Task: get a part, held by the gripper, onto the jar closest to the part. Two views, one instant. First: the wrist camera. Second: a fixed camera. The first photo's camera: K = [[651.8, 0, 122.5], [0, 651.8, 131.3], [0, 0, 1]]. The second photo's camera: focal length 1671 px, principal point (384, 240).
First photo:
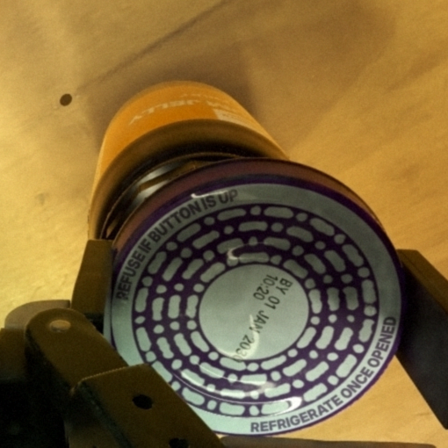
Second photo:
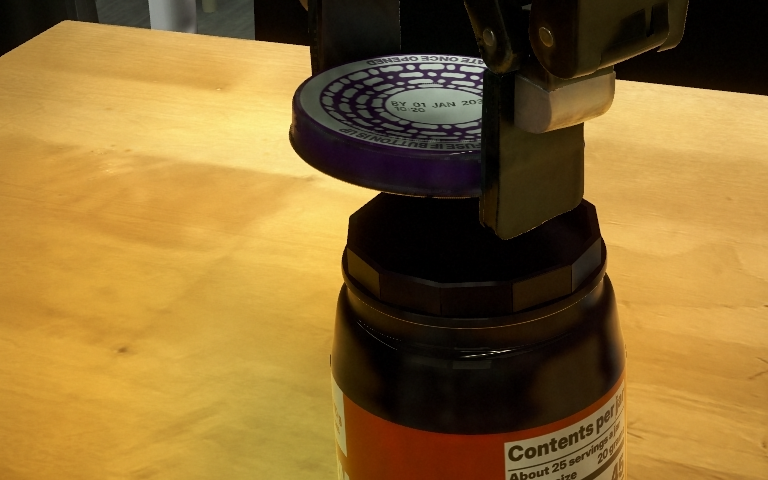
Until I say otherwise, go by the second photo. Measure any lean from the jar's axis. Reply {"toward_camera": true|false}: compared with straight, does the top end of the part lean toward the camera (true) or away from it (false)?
{"toward_camera": false}
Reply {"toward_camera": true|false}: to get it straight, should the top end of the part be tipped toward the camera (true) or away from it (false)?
{"toward_camera": true}
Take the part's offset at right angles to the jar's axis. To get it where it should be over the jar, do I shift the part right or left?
right
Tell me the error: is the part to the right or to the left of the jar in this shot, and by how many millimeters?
To the left, 7.3 millimeters
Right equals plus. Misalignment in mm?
-7.3 mm
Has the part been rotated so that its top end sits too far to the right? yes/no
yes
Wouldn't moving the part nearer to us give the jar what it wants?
Yes
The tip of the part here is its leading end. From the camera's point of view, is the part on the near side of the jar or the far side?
The far side.
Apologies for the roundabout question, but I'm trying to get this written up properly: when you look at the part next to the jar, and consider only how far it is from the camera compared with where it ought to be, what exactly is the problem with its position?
It's too far from the camera
